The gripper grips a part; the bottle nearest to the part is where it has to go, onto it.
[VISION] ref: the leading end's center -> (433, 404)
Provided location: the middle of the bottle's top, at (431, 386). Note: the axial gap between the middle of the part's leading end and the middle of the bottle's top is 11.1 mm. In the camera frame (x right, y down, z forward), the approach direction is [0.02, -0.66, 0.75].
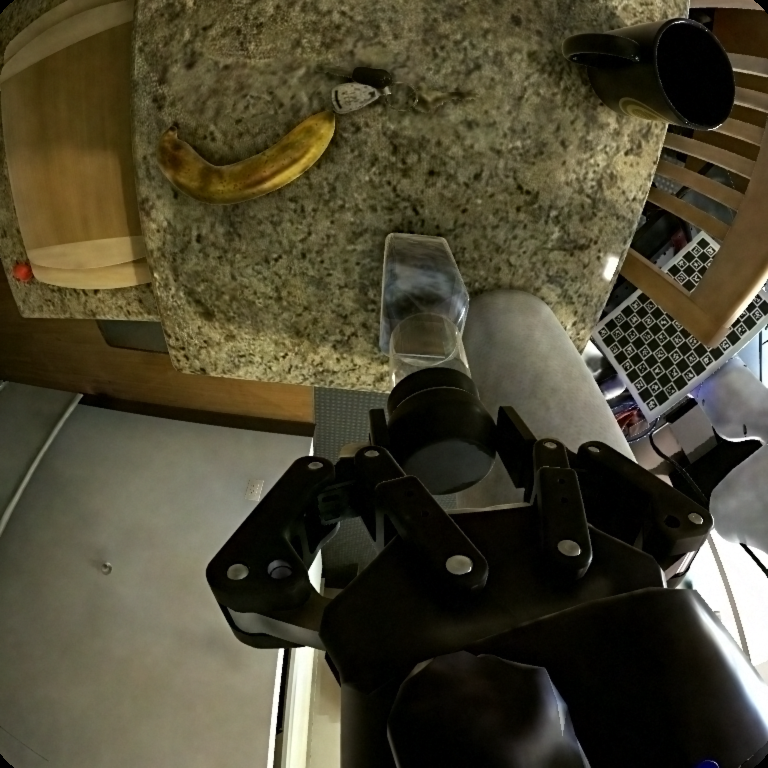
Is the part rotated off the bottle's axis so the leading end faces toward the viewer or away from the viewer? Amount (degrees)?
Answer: 1 degree away
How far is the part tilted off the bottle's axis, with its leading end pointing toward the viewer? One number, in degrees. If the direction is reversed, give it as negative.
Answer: -1
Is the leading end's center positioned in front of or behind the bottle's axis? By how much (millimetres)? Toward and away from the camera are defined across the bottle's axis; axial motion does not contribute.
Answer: 2.1 mm behind
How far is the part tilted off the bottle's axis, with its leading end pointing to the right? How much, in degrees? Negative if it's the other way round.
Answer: -4
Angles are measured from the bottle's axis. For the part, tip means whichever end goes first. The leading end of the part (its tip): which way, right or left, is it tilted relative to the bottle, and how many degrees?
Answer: Left, 4°
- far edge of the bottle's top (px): (434, 414)
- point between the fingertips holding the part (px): (440, 423)
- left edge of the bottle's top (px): (390, 391)
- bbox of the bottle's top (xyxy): [391, 354, 470, 414]
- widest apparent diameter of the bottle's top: 80 px
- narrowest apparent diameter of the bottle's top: 60 px
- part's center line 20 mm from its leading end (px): (439, 432)
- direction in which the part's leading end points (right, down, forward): [-0.04, -0.63, 0.77]
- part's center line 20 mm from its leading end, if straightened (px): (436, 433)
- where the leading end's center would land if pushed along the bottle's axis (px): (431, 389)
